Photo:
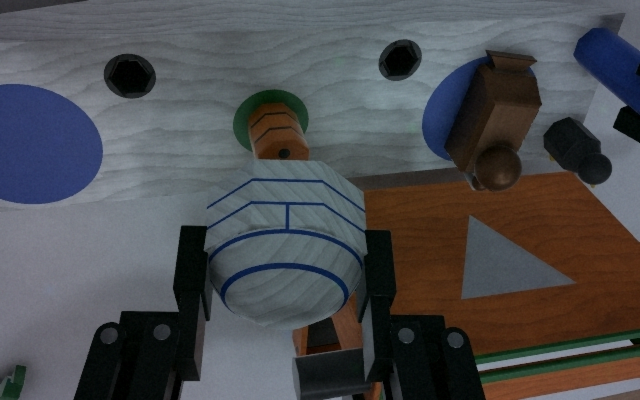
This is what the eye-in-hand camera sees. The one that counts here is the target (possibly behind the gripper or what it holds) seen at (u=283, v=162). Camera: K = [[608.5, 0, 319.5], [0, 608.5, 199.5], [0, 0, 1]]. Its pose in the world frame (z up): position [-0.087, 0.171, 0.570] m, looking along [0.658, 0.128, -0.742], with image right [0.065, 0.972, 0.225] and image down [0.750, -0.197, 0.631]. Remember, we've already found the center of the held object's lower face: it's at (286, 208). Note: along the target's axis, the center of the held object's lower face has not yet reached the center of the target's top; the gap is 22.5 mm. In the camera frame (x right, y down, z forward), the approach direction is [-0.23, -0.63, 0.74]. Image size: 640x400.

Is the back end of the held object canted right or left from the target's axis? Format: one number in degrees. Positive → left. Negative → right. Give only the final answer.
+13
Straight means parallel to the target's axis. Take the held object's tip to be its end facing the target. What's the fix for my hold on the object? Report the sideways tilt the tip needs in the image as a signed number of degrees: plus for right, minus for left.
-13°
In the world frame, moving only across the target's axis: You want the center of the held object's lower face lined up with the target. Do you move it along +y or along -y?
+y
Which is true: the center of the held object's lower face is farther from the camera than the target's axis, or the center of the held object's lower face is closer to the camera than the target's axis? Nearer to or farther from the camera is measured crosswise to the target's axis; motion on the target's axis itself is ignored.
closer
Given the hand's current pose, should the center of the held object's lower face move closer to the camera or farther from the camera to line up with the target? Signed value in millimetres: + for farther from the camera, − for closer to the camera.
+2.8
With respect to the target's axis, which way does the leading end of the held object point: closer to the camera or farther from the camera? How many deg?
10 degrees closer
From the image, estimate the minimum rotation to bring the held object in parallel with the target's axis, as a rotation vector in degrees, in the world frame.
[-12, -11, 0]
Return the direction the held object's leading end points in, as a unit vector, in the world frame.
[-0.19, 0.21, -0.96]
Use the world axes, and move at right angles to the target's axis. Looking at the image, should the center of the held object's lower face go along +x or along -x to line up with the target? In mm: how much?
2.4 mm +x
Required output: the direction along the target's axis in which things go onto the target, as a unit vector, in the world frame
[0.00, 0.00, -1.00]
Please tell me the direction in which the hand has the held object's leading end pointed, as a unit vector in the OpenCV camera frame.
[-0.02, -0.79, 0.61]
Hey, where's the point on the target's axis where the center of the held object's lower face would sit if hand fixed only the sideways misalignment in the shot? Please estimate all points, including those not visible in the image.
(299, 212)
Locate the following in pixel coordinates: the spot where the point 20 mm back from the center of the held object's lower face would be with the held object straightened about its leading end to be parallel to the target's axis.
(301, 263)
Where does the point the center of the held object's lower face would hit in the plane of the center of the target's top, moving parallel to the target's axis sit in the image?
(271, 157)
